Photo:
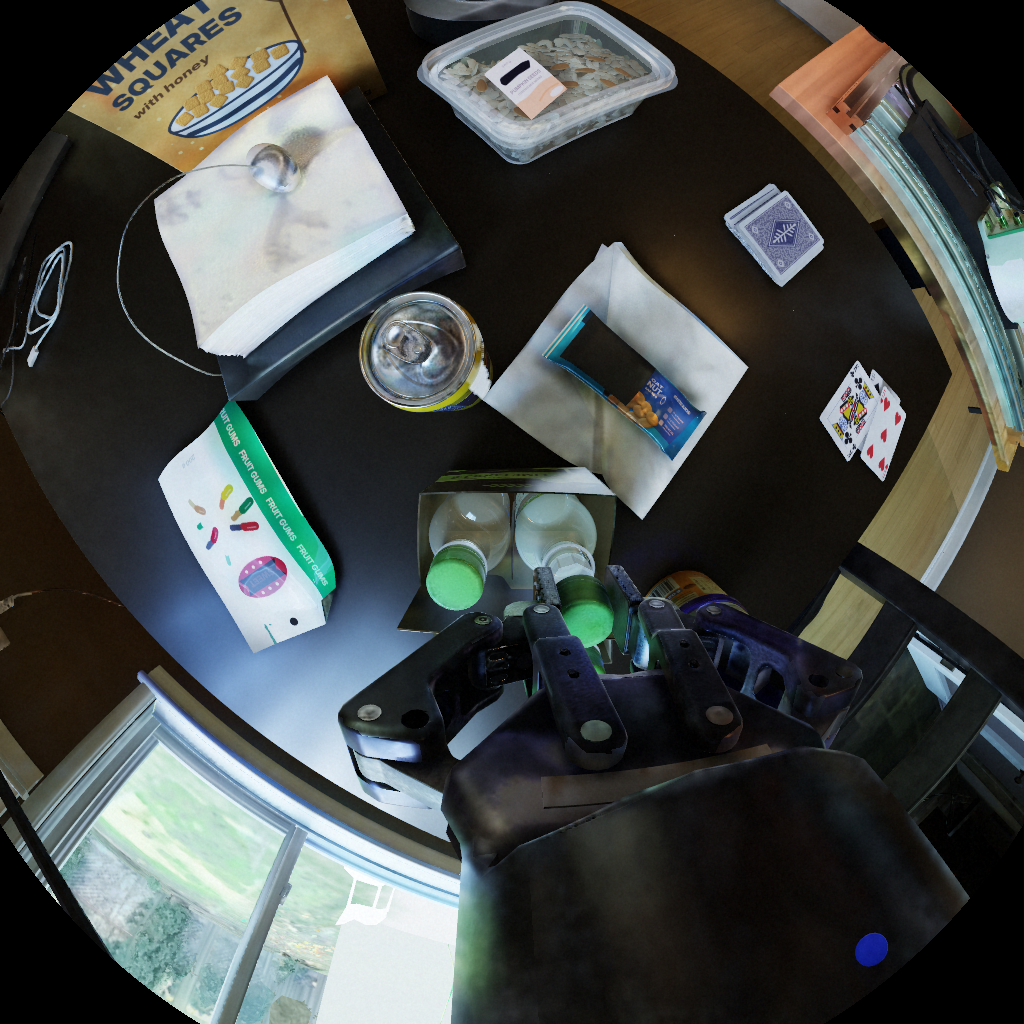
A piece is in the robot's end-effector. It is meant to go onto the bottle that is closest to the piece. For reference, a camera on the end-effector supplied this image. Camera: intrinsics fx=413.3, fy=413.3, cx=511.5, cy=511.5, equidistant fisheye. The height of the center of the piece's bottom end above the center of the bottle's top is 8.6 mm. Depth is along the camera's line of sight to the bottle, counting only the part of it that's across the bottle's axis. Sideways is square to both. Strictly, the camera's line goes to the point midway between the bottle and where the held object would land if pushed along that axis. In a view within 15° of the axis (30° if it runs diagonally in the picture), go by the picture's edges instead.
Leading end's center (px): [577, 600]
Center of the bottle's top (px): [573, 585]
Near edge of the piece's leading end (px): [569, 576]
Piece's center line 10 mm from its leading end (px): [581, 614]
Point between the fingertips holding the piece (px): [577, 586]
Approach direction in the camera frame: [-0.01, -0.25, 0.97]
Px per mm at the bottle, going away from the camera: 2.0
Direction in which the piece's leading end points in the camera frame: [-0.01, -0.39, 0.92]
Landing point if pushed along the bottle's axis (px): [574, 591]
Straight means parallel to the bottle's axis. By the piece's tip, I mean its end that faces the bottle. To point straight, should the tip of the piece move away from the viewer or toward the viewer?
away
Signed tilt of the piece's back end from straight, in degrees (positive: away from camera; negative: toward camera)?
+8°
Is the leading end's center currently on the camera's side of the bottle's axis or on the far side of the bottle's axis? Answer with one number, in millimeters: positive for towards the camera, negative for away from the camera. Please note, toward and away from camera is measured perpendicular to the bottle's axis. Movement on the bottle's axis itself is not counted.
-3.2
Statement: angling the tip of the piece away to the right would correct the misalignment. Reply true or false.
false
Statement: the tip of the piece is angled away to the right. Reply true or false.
true
